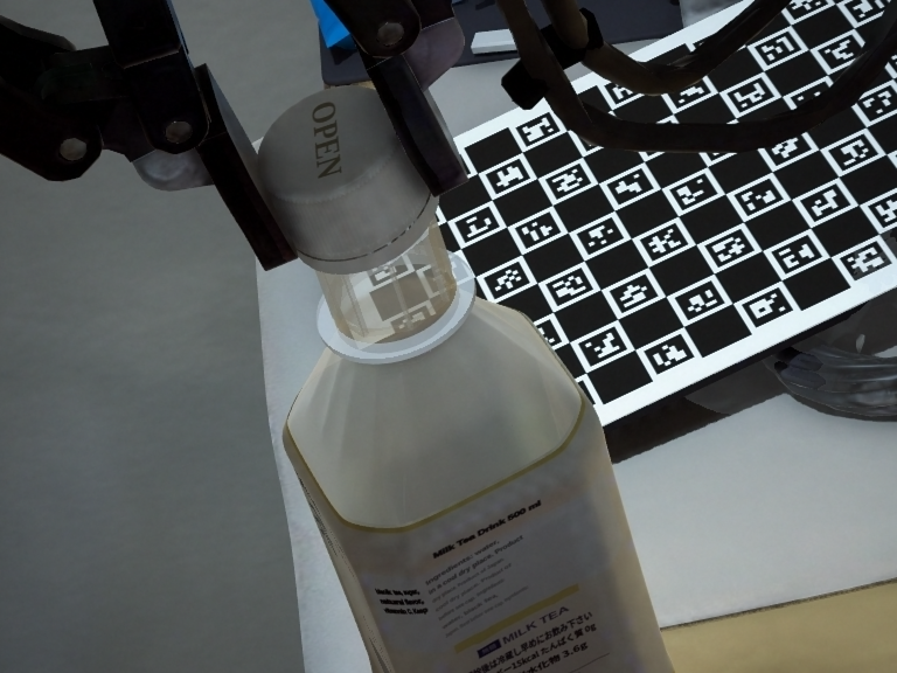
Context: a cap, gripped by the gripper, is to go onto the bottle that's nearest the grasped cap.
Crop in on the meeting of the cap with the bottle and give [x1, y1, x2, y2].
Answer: [250, 90, 510, 350]
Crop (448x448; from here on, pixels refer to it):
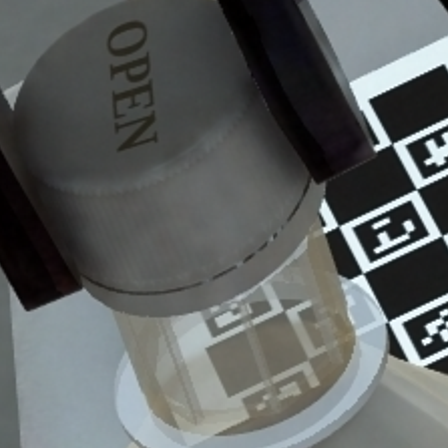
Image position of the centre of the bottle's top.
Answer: (206, 237)
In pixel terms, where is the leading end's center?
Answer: (198, 211)
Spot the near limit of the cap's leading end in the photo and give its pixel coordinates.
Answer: (230, 301)
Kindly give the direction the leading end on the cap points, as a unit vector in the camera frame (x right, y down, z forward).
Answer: [0.33, 0.63, 0.70]
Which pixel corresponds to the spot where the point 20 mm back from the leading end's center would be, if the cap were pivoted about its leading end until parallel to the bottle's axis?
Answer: (151, 77)
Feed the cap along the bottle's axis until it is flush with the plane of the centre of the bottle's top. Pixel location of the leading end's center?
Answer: (206, 236)
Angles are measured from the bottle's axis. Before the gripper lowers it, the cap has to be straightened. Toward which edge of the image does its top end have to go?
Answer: Right
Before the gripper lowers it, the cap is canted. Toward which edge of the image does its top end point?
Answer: Left
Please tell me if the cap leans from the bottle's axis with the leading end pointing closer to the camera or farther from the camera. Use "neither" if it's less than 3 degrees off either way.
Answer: farther
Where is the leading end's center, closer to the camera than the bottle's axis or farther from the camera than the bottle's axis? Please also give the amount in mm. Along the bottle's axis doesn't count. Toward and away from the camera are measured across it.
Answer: farther, 0.3 mm
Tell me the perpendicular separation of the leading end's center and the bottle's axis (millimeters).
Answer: 0.3 mm
